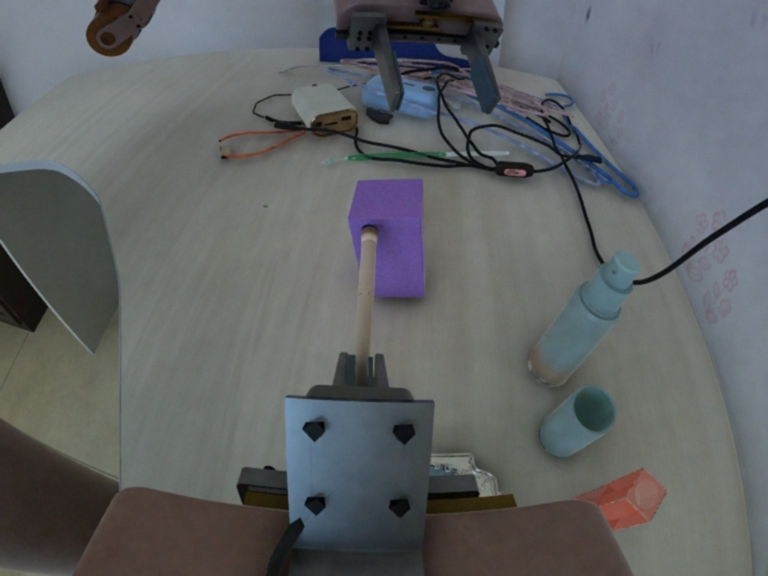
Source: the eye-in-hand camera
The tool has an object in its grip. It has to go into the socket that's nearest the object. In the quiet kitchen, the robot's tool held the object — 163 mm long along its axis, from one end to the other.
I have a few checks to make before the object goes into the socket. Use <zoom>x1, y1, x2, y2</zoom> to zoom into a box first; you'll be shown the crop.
<zoom>320, 200, 420, 300</zoom>
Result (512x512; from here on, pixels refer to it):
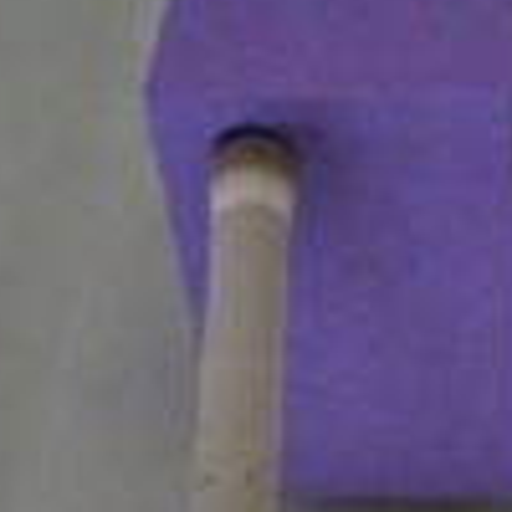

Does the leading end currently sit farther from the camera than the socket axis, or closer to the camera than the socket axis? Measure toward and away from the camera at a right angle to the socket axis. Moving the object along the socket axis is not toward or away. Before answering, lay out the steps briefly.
Leading end at [256, 147], socket at [256, 152]
Gap along the axis ≈ 6.2 mm
Pushed straight in, it lands at [262, 113]
Its miss has a component of 39.7 px closer to the camera
Scale that way ≈ 6.06 px/mm
Offset = 39.7 / 6.06 = 6.6 mm
=> Closer

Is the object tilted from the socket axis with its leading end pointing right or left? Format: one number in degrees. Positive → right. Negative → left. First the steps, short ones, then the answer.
Leading end at [256, 147]
30 mm back along its center line: [244, 340]
If it were straight, that would be at [221, 331]
The difference has a component of 23.6 px right
At about 9.2 px/mm, that's 23.6 / 9.2 = 2.6 mm
Its back end leans asin(2.6 / 30) = 5° that way, so its leading end points left
=> -5

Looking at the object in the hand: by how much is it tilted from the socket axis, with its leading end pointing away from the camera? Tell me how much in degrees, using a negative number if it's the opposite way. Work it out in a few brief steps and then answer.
If it were straight, the object would be seen about 42° from end-on
It's seen about 45° from end-on
Its back end leans 45 - 42 = 3° farther from the camera, so its leading end points closer to the camera
=> -3
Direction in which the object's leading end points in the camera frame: [0.02, -0.80, 0.60]
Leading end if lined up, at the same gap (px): [249, 186]
